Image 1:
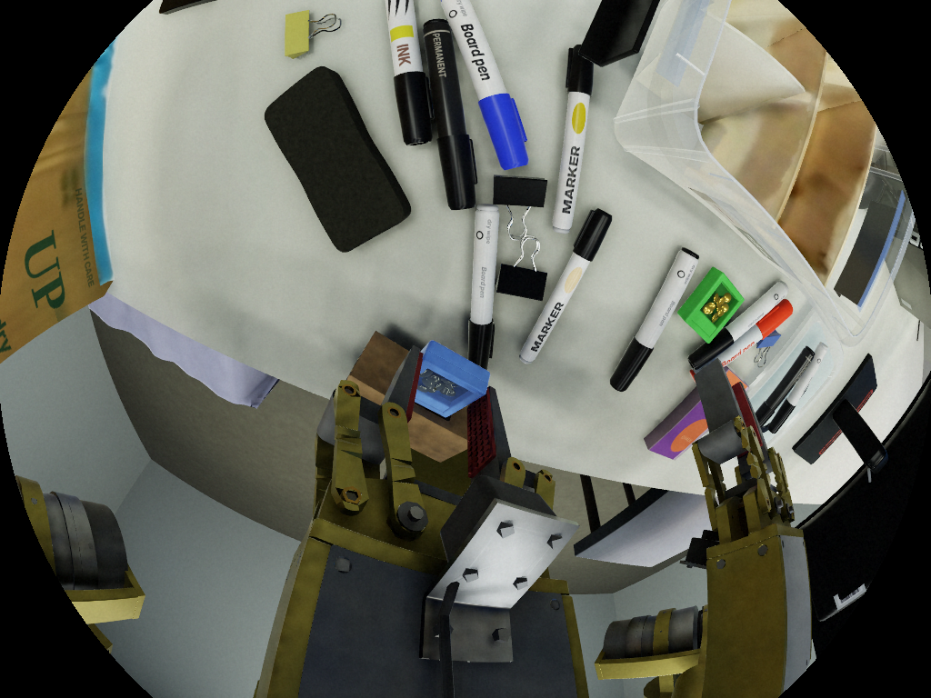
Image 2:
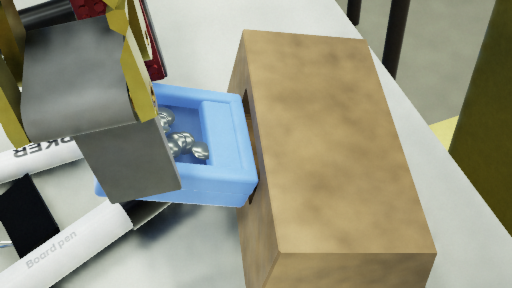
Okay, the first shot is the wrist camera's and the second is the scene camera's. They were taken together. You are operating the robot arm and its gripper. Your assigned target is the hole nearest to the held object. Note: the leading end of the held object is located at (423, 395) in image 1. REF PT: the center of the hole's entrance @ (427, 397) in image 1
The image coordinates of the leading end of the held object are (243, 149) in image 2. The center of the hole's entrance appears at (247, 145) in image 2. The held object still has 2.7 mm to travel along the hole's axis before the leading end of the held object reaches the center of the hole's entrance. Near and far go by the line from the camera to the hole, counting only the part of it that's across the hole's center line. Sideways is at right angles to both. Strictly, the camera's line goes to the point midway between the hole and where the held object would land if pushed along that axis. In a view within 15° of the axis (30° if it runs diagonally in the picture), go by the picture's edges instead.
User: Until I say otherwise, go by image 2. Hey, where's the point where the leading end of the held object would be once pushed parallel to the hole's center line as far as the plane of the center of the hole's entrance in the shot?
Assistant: (250, 150)
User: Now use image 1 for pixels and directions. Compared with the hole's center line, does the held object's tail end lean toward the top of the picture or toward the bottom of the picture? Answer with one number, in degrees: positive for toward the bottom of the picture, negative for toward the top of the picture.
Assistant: 1
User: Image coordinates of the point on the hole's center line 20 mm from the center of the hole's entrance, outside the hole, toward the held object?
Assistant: (440, 385)
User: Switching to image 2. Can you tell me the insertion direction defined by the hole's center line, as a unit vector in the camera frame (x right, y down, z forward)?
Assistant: [0.97, 0.04, 0.24]
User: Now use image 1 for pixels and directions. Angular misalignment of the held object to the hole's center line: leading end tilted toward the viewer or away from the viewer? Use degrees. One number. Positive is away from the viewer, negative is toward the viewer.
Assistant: 8
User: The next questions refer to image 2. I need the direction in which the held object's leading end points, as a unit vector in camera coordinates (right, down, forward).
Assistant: [0.93, 0.10, 0.36]
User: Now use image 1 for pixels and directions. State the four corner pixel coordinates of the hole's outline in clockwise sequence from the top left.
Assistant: (405, 372), (455, 401), (449, 422), (396, 392)
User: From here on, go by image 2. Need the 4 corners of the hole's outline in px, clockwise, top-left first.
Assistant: (246, 85), (260, 177), (249, 207), (236, 118)
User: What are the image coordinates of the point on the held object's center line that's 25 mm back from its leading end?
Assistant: (178, 142)
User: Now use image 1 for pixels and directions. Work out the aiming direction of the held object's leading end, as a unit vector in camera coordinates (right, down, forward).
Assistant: [-0.49, 0.43, 0.76]
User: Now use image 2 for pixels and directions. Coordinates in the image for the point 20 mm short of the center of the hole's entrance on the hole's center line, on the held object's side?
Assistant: (195, 143)
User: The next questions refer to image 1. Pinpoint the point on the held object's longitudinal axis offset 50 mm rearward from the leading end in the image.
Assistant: (456, 369)
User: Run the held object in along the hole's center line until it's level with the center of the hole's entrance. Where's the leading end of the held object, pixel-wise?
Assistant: (421, 397)
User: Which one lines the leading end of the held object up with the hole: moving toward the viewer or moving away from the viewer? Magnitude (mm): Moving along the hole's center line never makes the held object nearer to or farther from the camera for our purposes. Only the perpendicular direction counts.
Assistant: away, 3.1 mm
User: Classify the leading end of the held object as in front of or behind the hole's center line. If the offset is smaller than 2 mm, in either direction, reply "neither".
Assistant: in front
